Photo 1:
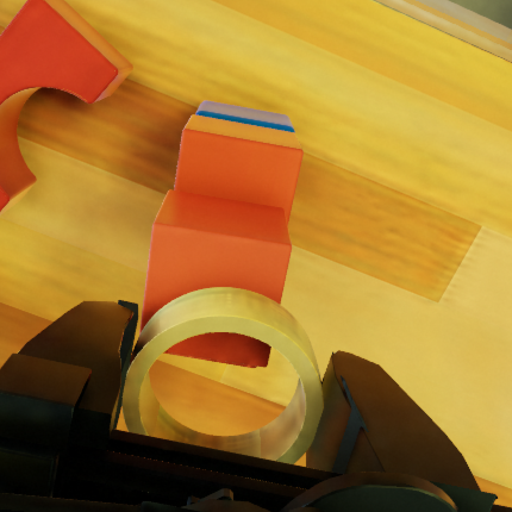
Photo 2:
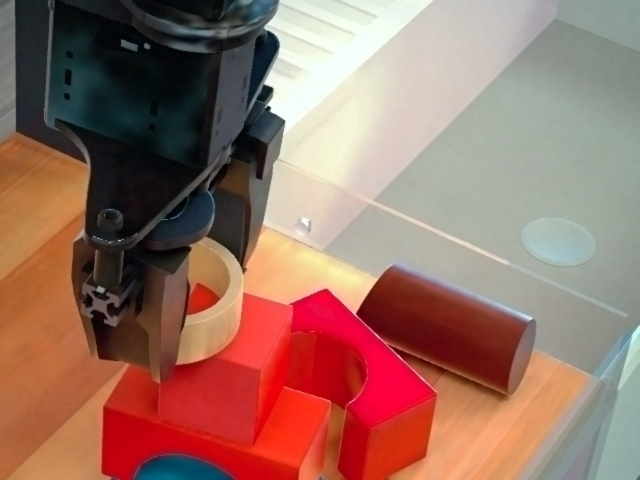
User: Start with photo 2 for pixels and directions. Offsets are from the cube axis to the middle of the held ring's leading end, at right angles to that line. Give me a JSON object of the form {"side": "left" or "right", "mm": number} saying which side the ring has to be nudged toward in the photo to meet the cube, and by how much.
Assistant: {"side": "right", "mm": 17}
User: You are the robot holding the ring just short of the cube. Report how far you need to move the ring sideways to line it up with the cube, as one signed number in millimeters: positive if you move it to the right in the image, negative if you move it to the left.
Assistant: +17 mm
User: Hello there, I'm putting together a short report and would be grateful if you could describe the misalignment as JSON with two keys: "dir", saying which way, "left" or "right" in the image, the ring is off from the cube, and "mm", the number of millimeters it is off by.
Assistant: {"dir": "left", "mm": 17}
